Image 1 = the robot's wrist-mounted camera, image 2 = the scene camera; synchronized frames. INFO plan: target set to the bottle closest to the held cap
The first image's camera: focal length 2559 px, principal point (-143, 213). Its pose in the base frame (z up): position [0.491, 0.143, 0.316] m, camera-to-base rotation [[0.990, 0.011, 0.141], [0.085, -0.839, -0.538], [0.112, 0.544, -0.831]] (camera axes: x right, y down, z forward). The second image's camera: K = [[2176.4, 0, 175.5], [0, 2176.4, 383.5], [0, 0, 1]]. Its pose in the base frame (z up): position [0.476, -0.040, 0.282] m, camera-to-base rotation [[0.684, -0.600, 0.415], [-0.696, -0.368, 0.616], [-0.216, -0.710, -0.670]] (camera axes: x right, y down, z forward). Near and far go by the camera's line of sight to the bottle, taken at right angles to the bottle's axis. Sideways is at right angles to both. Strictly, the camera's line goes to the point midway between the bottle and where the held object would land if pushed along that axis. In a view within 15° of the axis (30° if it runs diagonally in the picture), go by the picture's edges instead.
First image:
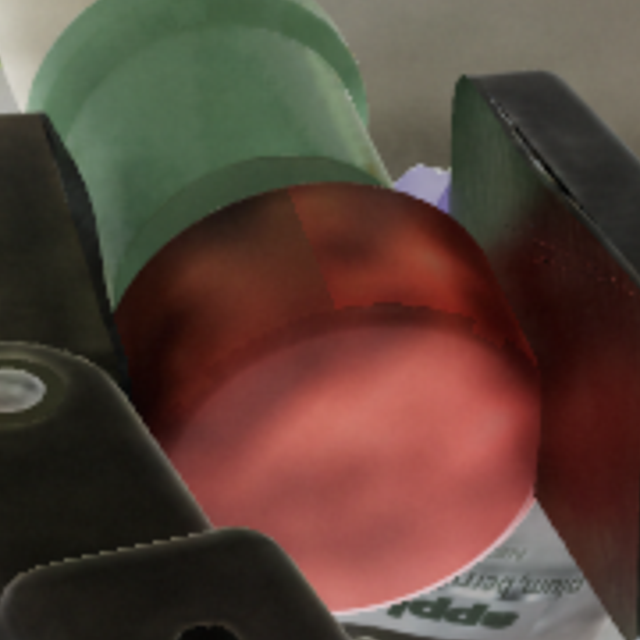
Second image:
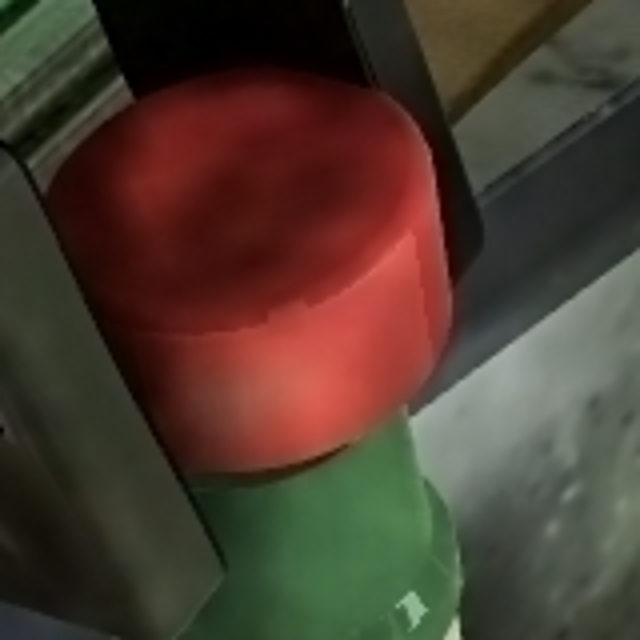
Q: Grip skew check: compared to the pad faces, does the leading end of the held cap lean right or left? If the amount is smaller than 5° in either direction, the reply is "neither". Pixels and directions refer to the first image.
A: neither
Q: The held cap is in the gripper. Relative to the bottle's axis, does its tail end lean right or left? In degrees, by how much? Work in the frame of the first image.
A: Left, 2°
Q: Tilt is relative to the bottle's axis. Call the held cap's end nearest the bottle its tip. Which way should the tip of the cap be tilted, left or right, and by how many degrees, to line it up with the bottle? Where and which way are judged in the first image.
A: Left, 2 degrees
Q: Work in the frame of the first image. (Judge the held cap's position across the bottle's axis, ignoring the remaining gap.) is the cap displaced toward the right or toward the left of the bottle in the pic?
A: toward the right
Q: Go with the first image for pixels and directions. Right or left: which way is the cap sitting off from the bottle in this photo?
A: right
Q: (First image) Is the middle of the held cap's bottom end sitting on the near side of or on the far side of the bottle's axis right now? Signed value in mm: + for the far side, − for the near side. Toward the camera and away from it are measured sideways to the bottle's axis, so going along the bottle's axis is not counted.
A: 2
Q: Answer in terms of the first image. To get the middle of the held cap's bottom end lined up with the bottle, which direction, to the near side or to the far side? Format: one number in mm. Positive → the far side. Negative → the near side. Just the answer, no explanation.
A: -2
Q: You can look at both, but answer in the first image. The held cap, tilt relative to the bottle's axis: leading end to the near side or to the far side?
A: Near side
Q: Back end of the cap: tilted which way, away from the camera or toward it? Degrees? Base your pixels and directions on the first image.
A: Away from the camera, 2°
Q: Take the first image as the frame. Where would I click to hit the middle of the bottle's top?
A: (267, 288)
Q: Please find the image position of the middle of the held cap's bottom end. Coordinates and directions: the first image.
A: (301, 341)
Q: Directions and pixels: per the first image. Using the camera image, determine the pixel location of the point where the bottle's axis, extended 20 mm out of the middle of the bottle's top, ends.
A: (349, 477)
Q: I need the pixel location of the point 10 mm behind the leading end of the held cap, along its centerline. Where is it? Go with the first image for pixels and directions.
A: (339, 439)
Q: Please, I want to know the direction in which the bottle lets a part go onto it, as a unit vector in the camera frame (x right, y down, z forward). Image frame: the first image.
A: [-0.11, -0.54, 0.83]
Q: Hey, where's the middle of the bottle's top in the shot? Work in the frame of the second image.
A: (244, 379)
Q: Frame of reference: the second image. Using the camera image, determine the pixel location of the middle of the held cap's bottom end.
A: (261, 330)
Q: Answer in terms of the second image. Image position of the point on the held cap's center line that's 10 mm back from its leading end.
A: (234, 220)
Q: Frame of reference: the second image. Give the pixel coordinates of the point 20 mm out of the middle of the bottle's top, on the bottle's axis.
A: (183, 153)
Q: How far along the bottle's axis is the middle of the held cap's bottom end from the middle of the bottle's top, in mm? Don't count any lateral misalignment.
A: 4 mm
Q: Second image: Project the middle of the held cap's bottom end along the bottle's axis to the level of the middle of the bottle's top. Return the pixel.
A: (272, 374)
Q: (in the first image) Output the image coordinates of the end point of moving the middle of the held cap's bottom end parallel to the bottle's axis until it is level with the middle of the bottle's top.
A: (285, 304)
